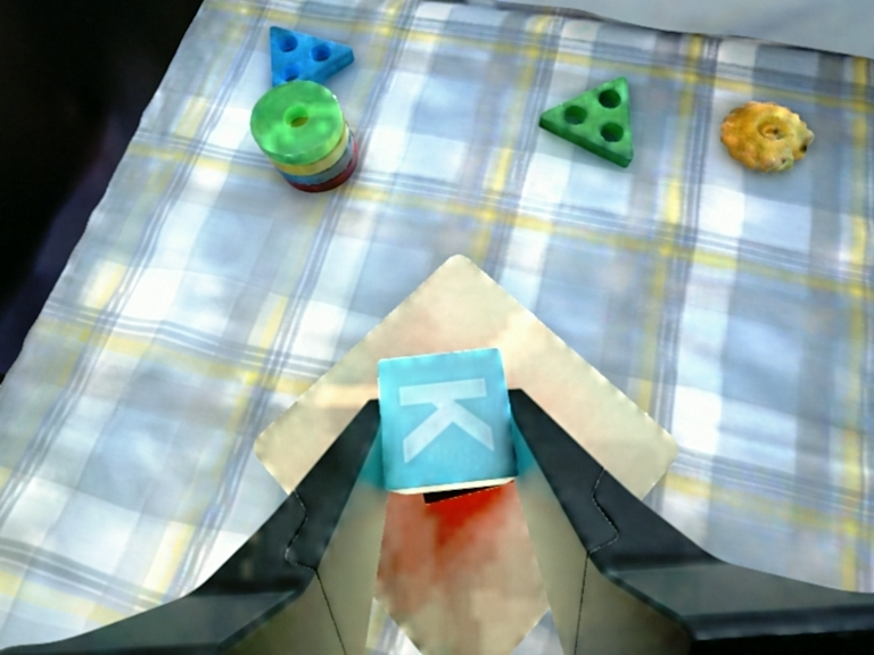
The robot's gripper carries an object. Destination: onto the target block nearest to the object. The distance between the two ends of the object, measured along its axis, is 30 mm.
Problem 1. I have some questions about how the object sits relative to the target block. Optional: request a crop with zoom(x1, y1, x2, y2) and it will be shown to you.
zoom(280, 280, 580, 580)
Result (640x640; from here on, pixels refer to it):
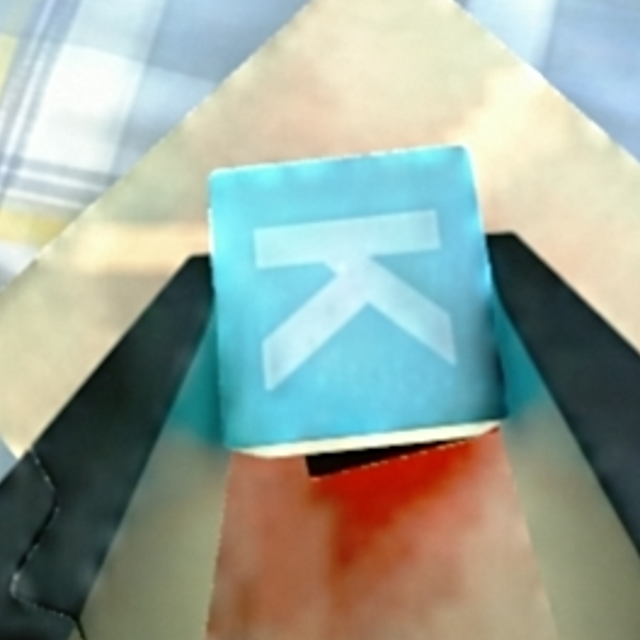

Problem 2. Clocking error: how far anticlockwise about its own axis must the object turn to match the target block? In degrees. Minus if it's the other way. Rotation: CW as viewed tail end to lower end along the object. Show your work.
Across its lower end, its midline runs from [252, 341] to [469, 318]
Matched to the target block, that would run from [254, 357] to [466, 303]
So it's rolled about 8° clockwise
Answer: 8

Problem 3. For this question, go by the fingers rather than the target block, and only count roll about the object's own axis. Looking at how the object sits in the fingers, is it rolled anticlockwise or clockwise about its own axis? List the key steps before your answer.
Across its lower end, its midline runs from [252, 341] to [469, 318]
Square in the fingers, that would run from [251, 337] to [470, 322]
So it's rolled about 2° anticlockwise
Answer: Anticlockwise

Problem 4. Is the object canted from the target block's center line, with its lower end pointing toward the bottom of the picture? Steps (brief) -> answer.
Lower end at [360, 330]
30 mm back along its center line: [351, 289]
If it were straight, that would be at [355, 305]
The difference has a component of 16.5 px toward the top of the picture
At about 9.74 px/mm, that's 16.5 / 9.74 = 1.7 mm
Its tail end leans asin(1.7 / 30) = 3° that way, so its lower end points toward the bottom of the picture
Answer: Yes

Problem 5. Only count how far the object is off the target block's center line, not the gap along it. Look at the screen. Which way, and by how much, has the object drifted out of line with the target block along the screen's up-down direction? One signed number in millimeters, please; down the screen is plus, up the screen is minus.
-1.3 mm

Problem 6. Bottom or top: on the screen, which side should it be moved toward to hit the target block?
bottom

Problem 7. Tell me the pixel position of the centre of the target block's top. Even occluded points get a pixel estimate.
[389, 342]

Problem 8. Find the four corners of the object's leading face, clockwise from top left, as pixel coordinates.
[244, 234], [454, 211], [486, 434], [259, 458]

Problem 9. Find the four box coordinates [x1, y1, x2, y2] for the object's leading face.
[244, 211, 486, 458]

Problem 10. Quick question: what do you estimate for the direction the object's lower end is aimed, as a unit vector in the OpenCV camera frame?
[0.05, 0.35, 0.93]

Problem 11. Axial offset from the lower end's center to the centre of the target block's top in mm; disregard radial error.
Hard to tell when looking along the axis: probably 0 to 12 mm. A side view would help.

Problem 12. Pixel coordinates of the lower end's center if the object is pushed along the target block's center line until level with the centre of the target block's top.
[361, 332]

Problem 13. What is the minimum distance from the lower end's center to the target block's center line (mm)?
4.1
